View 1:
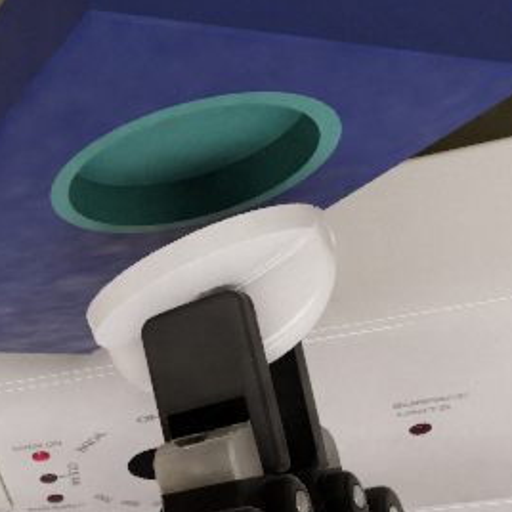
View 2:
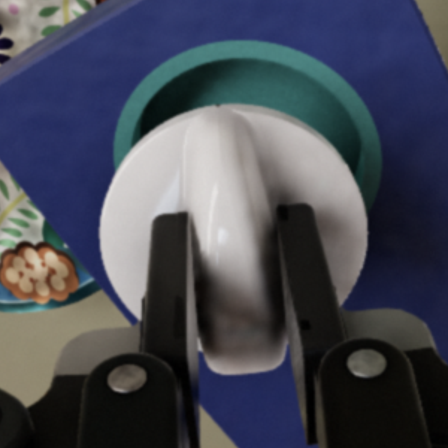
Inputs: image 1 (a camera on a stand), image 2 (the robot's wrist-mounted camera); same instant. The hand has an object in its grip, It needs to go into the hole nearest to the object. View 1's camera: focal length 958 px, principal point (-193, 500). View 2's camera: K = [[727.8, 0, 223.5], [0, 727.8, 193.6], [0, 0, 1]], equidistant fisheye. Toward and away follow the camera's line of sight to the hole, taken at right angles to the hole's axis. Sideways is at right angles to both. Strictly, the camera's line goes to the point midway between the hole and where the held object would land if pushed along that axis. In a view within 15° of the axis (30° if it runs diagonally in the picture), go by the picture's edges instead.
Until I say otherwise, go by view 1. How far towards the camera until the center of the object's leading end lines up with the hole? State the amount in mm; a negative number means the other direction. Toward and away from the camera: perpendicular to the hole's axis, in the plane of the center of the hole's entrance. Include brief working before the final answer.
View 1: leading end at (201, 272), hole at (188, 172)
View 2: leading end at (233, 230), hole at (246, 167)
Let g be the gap along the axis, d the offset away from view 1's camera, and s the offset to the right in view 1
s ≈ -0.4 mm
In view 1 it looks 21.2 mm out along the axis: 0.9 g + 0.43 d = 21.2
In view 2 it looks -0.5 mm across the axis (right is positive): 0.97 d + 0.23 s = -0.5
Solving: g = 23.8 mm, d = -0.4 mm
Answer: -0.4
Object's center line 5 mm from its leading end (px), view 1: (209, 292)
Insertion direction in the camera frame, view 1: [-0.07, -0.98, 0.17]
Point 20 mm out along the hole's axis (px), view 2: (238, 219)
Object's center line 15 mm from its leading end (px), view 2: (234, 266)
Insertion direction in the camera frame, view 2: [0.10, -0.54, 0.84]
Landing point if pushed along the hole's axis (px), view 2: (243, 168)
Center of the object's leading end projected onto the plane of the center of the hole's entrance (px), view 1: (186, 171)
